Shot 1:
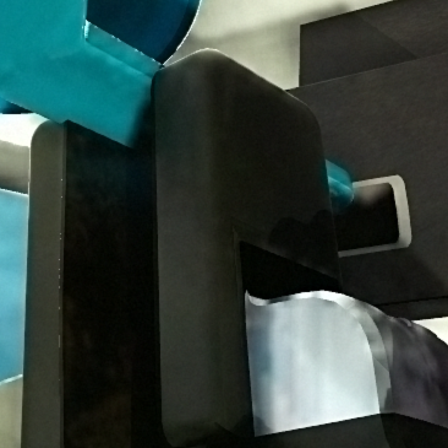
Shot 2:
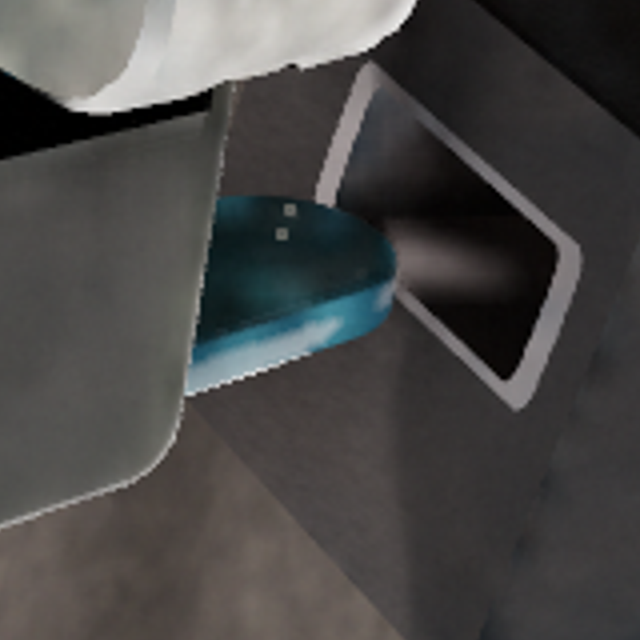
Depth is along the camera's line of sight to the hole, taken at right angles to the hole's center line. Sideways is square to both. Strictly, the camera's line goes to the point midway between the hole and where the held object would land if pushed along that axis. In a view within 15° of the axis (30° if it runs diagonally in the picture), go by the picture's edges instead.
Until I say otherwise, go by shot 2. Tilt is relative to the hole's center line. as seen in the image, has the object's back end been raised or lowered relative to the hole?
it's been lowered.
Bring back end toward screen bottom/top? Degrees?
Toward screen top, 12°
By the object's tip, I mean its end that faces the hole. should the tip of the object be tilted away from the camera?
no
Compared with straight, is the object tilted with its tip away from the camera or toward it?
It's tilted with its tip away from the camera.
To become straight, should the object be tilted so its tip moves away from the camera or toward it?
It should be tilted so its tip moves toward the camera.
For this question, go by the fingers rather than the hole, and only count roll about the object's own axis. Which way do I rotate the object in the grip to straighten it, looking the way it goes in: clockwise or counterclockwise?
clockwise
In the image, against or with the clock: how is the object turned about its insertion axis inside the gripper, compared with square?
against the clock
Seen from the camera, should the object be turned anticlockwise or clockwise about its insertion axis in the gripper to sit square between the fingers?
Clockwise
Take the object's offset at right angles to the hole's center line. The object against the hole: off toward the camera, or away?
away
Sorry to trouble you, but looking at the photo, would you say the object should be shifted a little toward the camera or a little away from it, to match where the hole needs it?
toward
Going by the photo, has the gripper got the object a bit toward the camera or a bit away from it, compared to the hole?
A bit away from the camera, 1.6 mm.
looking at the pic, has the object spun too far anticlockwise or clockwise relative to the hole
anticlockwise
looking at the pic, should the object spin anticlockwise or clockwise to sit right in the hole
clockwise
